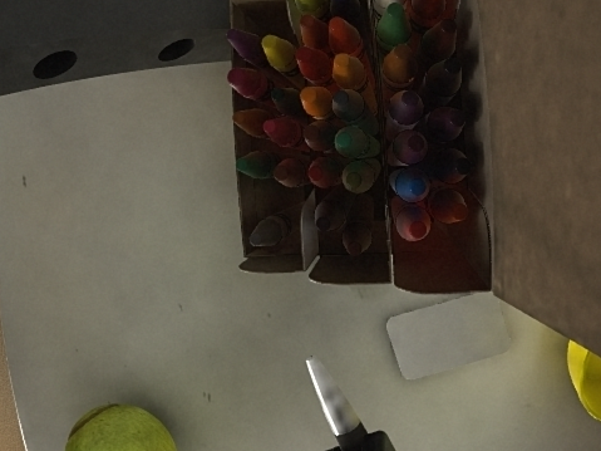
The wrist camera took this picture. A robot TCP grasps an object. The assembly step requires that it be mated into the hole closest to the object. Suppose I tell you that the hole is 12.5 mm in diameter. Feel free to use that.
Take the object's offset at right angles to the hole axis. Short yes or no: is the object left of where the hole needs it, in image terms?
Yes
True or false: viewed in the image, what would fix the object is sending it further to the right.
True
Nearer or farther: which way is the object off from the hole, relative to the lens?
Nearer
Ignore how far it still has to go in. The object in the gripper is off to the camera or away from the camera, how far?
To the camera, 10 mm.
